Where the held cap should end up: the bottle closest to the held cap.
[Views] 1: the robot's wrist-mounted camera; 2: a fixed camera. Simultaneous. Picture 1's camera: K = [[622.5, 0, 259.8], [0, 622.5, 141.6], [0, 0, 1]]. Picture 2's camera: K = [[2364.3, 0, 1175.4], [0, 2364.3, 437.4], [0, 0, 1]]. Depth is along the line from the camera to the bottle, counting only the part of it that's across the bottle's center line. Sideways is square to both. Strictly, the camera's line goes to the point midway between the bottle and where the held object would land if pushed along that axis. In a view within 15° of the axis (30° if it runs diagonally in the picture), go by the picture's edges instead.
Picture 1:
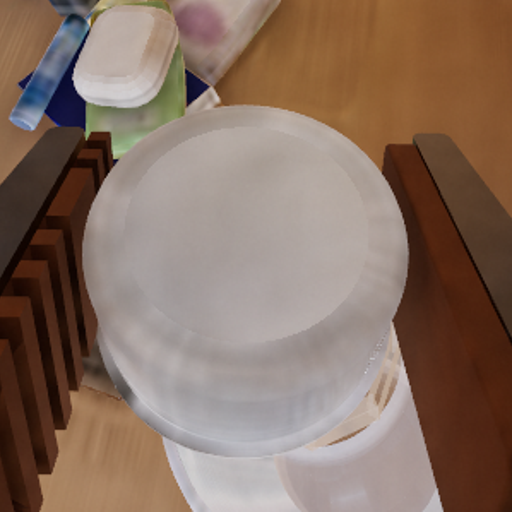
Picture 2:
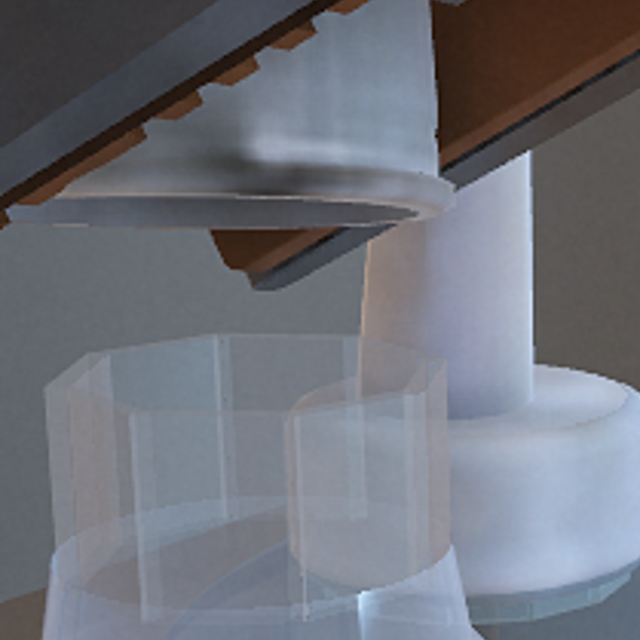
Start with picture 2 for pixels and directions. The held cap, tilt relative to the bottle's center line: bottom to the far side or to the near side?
Near side
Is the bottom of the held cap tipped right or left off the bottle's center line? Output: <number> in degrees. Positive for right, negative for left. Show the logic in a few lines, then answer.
Bottom at (200, 213)
10 mm back along its center line: (195, 52)
If it were straight, that would be at (191, 51)
The difference has a component of 3.5 px right
At about 17.52 px/mm, that's 3.5 / 17.52 = 0.2 mm
Its rear end leans asin(0.2 / 10) = 1° that way, so its bottom points left
So: -1
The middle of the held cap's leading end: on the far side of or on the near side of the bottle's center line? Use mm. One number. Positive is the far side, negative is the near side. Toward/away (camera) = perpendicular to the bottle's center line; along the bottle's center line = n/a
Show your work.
Picture 2: bottom at (200, 213), bottle at (253, 372)
Picture 1: bottom at (244, 302), bottle at (297, 328)
Let g be the gap along the axis, d the offset away from picture 2's camera, and s the offset to the right in picture 2
s ≈ -2.6 mm
In picture 2 it looks 10.0 mm out along the axis: 0.97 g + 0.23 d = 10.0
In picture 1 it looks -3.7 mm across the axis (right is positive): 0.99 d + 0.14 s = -3.7
Solving: g = 11.1 mm, d = -3.4 mm
So: -3.4
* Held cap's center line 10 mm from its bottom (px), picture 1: (245, 259)
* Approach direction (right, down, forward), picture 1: [0.18, 0.49, 0.85]
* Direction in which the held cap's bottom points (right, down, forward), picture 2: [0.02, 1.00, 0.02]
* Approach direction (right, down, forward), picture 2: [-0.05, 0.97, 0.25]
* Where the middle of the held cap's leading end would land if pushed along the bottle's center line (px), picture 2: (209, 386)
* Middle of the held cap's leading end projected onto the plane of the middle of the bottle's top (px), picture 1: (262, 327)
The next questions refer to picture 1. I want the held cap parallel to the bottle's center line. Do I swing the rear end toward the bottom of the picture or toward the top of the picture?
Down
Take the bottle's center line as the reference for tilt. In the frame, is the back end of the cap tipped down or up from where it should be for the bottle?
up
